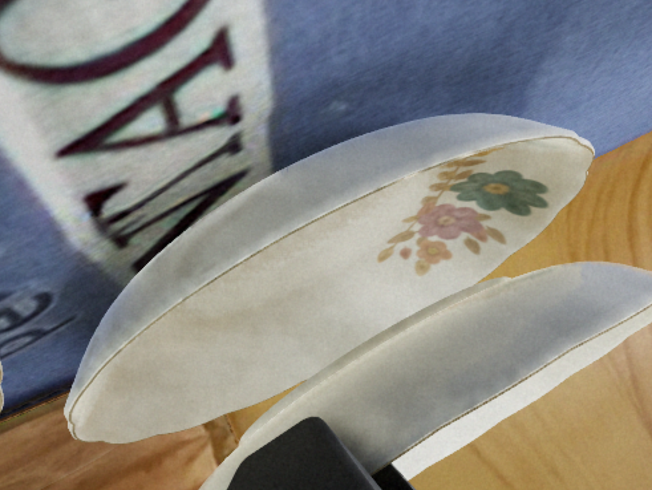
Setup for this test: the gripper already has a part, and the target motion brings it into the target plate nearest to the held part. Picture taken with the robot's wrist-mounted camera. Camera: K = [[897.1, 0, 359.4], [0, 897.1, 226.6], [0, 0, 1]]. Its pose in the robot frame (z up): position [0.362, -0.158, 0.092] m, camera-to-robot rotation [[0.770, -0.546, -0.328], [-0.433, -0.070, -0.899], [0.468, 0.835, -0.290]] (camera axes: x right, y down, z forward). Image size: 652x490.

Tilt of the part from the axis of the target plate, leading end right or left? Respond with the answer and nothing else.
left
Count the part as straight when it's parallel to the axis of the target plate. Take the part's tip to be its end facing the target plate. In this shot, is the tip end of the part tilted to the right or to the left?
It's tilted to the left.
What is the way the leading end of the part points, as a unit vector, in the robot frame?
[-0.04, 0.02, -1.00]
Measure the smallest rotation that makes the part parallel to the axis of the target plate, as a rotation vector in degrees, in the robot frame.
[-1, -2, 0]
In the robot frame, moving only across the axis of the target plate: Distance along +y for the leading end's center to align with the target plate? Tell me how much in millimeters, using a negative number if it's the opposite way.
0.7
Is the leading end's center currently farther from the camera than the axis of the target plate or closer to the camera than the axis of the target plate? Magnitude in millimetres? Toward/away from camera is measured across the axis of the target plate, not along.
farther, 0.7 mm
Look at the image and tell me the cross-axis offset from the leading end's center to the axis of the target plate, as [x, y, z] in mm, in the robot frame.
[0.1, 0.7, 0.0]
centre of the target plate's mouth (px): (344, 304)
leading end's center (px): (379, 365)
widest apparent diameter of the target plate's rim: 567 px
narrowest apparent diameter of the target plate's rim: 134 px
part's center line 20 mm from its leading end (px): (433, 455)
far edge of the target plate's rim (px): (367, 346)
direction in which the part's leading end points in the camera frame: [-0.51, -0.81, 0.29]
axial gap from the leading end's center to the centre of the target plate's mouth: 14.0 mm
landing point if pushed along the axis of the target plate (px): (346, 304)
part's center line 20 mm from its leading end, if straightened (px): (429, 458)
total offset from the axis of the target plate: 0.7 mm
